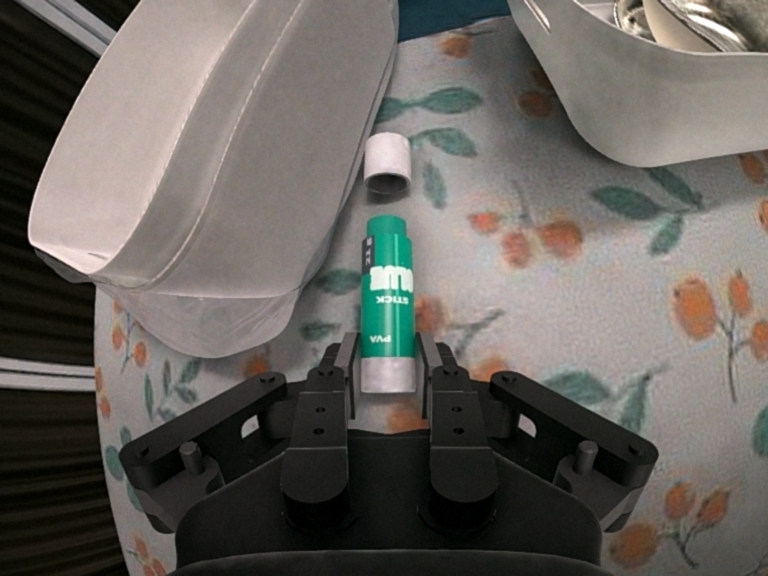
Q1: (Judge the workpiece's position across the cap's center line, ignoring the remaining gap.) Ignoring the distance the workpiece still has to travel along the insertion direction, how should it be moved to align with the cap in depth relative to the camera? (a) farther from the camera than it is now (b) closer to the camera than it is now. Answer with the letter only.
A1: a
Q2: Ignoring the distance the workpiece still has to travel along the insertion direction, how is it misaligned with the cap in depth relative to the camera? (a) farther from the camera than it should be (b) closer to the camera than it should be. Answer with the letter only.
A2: b
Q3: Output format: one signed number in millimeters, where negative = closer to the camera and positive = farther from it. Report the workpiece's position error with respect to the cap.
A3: -2.2
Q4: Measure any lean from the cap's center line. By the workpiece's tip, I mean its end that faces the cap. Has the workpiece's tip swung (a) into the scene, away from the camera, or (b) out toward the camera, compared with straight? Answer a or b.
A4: a
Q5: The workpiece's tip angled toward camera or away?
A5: away
